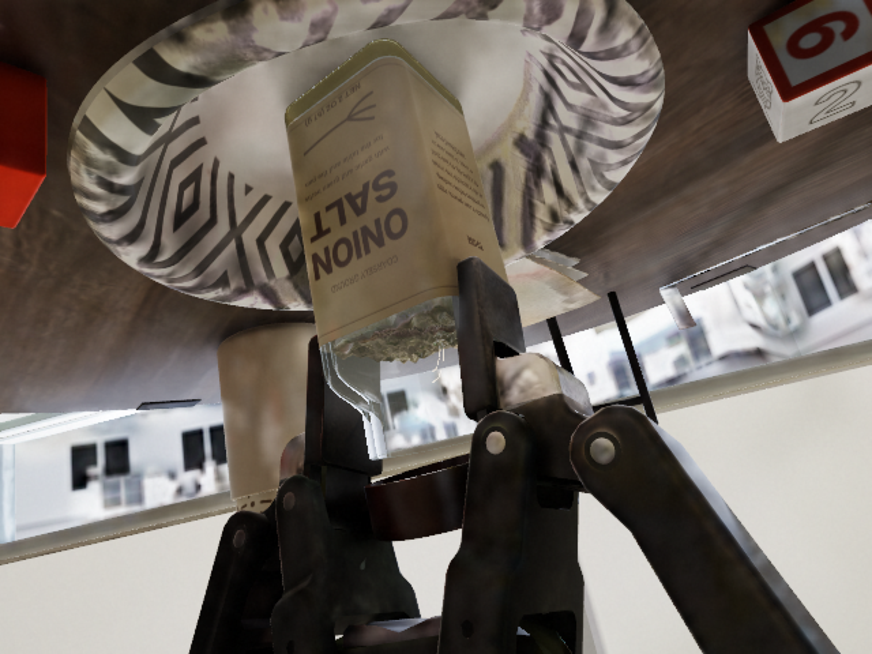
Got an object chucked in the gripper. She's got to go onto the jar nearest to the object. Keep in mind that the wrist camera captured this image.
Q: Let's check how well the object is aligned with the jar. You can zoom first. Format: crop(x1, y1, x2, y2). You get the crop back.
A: crop(280, 340, 590, 650)
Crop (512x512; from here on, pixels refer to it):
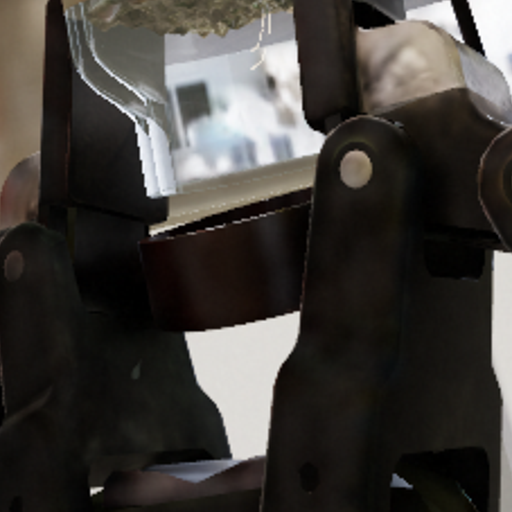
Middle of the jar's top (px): [274, 169]
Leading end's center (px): [279, 201]
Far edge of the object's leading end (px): [278, 195]
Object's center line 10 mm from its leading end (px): [297, 268]
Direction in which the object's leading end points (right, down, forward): [-0.26, -0.94, 0.20]
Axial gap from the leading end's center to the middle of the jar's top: 4.7 mm
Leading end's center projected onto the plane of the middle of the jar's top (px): [273, 170]
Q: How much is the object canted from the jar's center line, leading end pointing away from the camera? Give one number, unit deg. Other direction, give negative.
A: -4
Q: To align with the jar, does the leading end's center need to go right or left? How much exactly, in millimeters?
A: Right, 0.2 mm
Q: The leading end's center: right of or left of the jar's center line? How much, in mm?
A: Left, 0.2 mm
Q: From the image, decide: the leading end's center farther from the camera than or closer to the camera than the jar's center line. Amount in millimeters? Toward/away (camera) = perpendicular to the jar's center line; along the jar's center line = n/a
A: Hard to tell from this view: somewhere between 8.0 mm closer and 18.0 mm farther. A closer look or another angle would help.
